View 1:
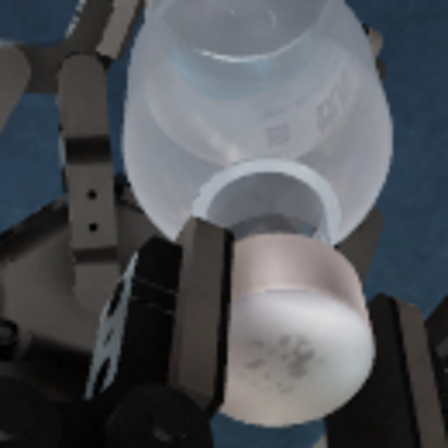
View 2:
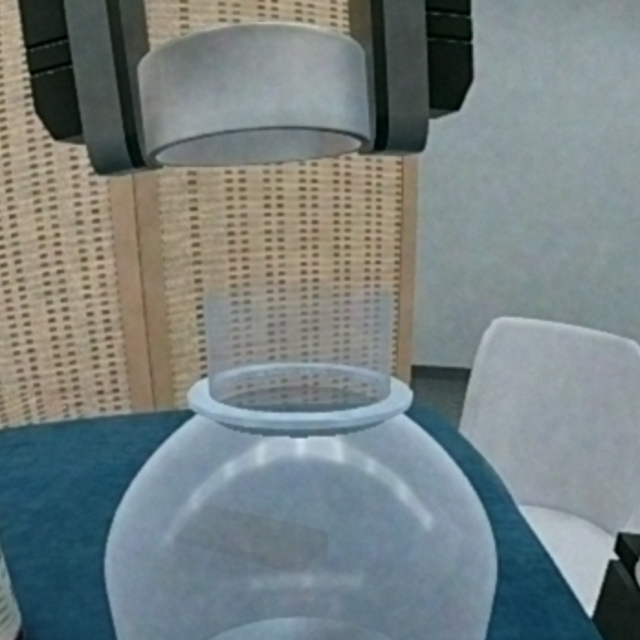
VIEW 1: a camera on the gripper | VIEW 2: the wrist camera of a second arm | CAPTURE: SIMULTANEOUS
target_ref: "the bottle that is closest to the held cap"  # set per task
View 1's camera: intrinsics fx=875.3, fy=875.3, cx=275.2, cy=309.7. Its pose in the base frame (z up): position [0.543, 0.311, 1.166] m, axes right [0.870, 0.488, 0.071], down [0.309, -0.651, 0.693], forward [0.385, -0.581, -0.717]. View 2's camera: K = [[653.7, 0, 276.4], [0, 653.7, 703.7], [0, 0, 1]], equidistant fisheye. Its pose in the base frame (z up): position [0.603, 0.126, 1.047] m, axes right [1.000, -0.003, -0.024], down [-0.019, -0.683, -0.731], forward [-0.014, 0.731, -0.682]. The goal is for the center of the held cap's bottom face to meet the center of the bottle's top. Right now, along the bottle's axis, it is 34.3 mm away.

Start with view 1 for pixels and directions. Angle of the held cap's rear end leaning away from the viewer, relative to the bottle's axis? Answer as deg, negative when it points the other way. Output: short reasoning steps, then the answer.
If it were straight, the held cap would be seen about 44° from end-on
It's seen about 39° from end-on
Its rear end leans 44 - 39 = 5° toward the viewer, so its leading end points away from the viewer
Final answer: -5
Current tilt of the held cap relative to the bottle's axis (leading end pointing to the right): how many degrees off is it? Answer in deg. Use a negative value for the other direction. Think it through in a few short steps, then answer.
Leading end at [275, 305]
10 mm back along its center line: [279, 343]
If it were straight, that would be at [279, 347]
The difference has a component of 0.6 px to the right
At about 6.11 px/mm, that's 0.6 / 6.11 = 0.1 mm
Its rear end leans asin(0.1 / 10) = 1° that way, so its leading end points to the left
Final answer: -1
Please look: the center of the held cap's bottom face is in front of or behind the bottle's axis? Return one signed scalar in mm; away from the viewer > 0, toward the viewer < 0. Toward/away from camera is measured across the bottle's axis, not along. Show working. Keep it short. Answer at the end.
View 1: leading end at [275, 305], bottle at [265, 222]
View 2: leading end at [258, 149], bottle at [299, 386]
Let g be the gap along the axis, d the offset away from view 1's camera, and s the offset to the right in view 1
s ≈ 0.2 mm
In view 1 it looks 14.3 mm out along the axis: 0.62 g + 0.78 d = 14.3
In view 2 it looks 35.0 mm out along the axis: 0.96 g - 0.21 d + 0.15 s = 35.0
Solving: g = 34.4 mm, d = -9.0 mm
Final answer: -9.0
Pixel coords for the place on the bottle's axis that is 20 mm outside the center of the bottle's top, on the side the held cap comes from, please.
[272, 287]
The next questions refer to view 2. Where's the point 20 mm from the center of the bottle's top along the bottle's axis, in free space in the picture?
[297, 246]
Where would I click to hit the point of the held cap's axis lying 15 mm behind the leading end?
[250, 54]
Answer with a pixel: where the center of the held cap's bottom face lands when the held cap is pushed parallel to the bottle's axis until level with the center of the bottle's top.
[265, 374]
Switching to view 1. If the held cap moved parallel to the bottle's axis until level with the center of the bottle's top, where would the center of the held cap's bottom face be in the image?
[263, 186]
